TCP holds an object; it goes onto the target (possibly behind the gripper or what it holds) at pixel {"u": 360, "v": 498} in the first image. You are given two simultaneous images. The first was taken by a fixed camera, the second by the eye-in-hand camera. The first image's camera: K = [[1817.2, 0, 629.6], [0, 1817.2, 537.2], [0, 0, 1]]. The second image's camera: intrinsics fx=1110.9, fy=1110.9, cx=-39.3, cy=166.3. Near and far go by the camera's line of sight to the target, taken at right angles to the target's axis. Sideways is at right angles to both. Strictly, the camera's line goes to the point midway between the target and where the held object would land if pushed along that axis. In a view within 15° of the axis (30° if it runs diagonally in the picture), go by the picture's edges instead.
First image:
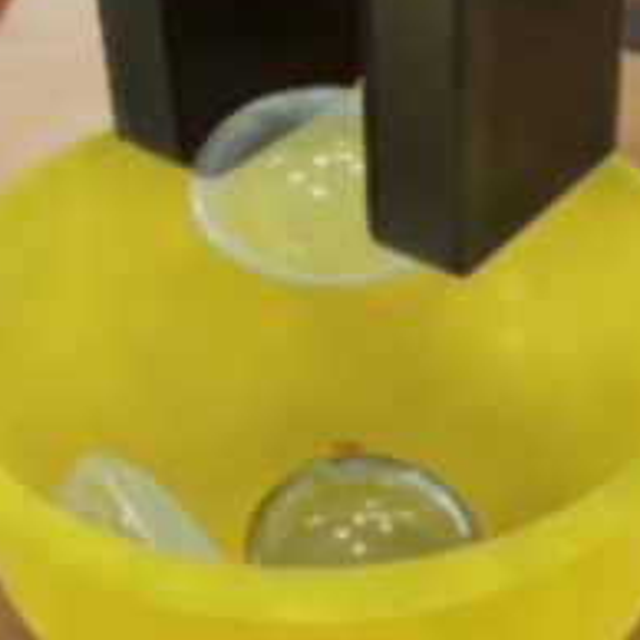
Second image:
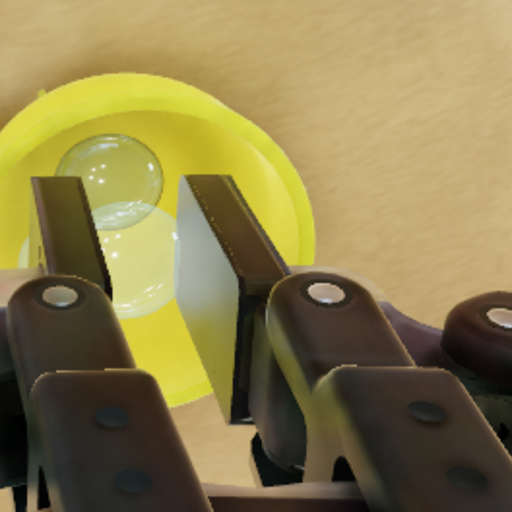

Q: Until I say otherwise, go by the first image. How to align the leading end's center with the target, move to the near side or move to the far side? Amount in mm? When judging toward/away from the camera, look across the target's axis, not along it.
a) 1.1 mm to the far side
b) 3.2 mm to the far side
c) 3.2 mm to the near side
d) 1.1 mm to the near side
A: c
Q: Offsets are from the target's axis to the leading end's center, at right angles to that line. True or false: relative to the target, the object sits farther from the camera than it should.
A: True
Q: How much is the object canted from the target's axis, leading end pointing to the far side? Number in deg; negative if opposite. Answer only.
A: 0
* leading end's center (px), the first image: (332, 217)
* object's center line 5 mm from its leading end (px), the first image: (328, 159)
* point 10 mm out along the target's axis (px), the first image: (354, 406)
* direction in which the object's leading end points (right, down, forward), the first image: [-0.06, 0.71, 0.70]
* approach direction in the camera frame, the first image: [-0.06, 0.71, 0.70]
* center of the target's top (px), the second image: (113, 196)
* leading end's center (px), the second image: (122, 253)
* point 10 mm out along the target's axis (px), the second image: (122, 221)
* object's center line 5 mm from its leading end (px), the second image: (127, 268)
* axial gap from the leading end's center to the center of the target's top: 25.6 mm
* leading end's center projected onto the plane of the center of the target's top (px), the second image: (99, 187)
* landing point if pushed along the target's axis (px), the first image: (349, 472)
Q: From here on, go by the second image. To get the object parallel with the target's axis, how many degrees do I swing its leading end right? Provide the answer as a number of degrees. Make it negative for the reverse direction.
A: 0
